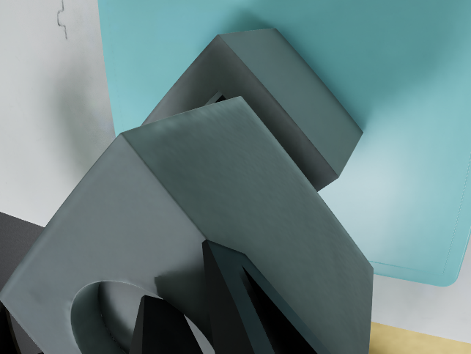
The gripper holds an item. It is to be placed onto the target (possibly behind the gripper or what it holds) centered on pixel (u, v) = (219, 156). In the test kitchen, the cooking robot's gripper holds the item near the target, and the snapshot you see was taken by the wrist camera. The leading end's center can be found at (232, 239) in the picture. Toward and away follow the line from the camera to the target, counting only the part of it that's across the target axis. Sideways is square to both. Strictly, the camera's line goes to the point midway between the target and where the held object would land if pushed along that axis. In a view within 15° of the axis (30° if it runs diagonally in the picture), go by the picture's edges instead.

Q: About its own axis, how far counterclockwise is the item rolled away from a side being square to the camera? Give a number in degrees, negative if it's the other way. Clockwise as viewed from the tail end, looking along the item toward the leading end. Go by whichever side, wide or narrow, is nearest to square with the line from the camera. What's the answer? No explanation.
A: -14
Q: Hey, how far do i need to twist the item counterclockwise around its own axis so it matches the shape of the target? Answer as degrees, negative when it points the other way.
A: 1
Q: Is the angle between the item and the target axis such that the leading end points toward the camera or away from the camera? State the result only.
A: away
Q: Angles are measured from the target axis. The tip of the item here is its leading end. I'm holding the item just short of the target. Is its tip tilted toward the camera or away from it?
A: Away from the camera.
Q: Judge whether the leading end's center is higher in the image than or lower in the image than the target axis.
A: lower
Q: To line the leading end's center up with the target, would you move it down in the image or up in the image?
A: up
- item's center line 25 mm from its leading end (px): (211, 266)
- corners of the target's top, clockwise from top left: (217, 33), (340, 177), (223, 255), (126, 142)
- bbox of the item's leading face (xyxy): [114, 95, 374, 344]
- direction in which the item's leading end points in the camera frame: [0.29, -0.39, 0.87]
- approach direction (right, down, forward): [0.40, -0.48, 0.78]
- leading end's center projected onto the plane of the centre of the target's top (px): (264, 202)
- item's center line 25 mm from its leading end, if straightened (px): (205, 271)
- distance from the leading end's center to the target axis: 33.9 mm
